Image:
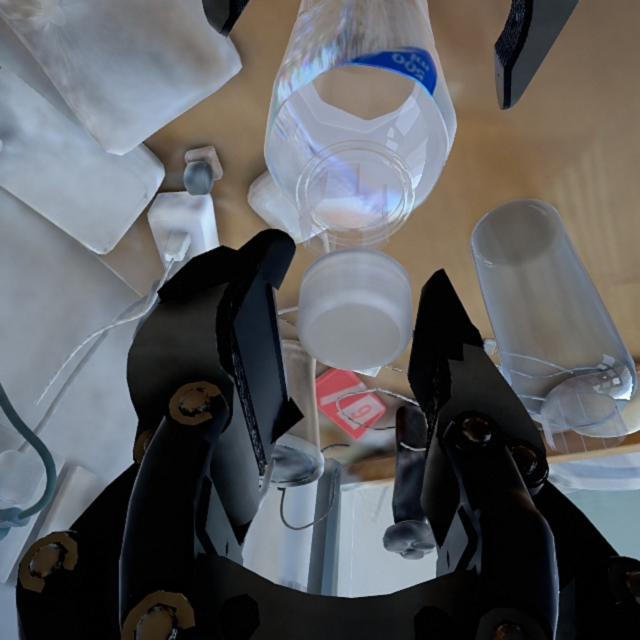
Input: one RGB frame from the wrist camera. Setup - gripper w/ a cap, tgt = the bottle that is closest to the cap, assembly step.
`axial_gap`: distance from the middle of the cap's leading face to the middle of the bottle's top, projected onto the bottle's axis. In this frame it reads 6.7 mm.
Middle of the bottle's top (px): (344, 231)
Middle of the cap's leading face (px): (355, 290)
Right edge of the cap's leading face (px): (410, 292)
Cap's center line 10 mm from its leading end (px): (354, 316)
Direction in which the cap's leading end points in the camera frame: [0.07, -0.72, 0.69]
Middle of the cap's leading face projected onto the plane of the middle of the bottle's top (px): (355, 273)
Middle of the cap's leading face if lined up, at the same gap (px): (342, 247)

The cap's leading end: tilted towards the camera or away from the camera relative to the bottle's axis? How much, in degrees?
1° away

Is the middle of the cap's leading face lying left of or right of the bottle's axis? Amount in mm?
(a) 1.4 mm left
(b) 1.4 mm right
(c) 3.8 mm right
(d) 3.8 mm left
c

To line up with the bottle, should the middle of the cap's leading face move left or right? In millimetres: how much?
3.8 mm left

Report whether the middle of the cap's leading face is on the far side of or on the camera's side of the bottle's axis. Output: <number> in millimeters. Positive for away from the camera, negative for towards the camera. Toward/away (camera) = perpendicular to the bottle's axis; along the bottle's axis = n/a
14.4
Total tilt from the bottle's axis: 1°
